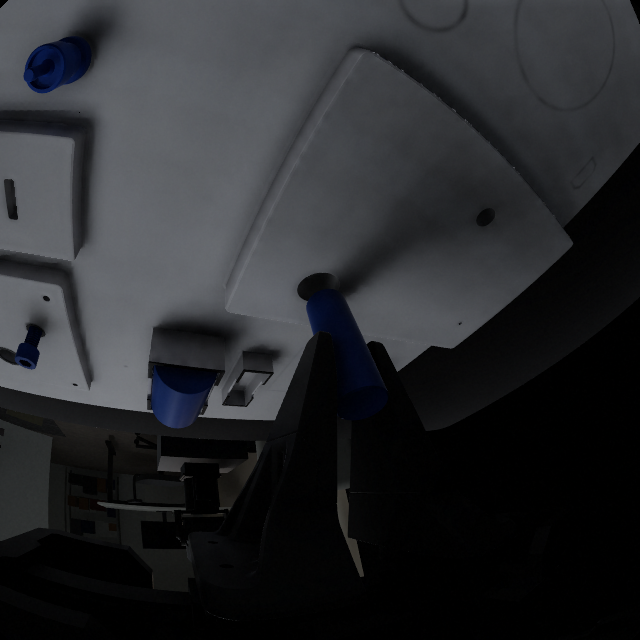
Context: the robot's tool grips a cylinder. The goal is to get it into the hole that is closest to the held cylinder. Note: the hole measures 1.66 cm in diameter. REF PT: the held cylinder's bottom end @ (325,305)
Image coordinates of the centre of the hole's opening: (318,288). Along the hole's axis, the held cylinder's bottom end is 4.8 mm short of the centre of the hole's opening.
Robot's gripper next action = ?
Swing the cylinder's tail end 3.8 deg left and 15.1 deg away from the camera, pivoting on its leading end. Move the cylinder 0.001 m left and 0.006 m toward the camera. Then slide it straight in.
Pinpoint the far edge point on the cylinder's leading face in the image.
(329,320)
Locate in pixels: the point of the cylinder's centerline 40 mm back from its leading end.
(353,380)
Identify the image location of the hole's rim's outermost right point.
(339,283)
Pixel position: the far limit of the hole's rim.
(322,301)
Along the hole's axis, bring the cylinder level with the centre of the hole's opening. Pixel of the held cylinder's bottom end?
(323,296)
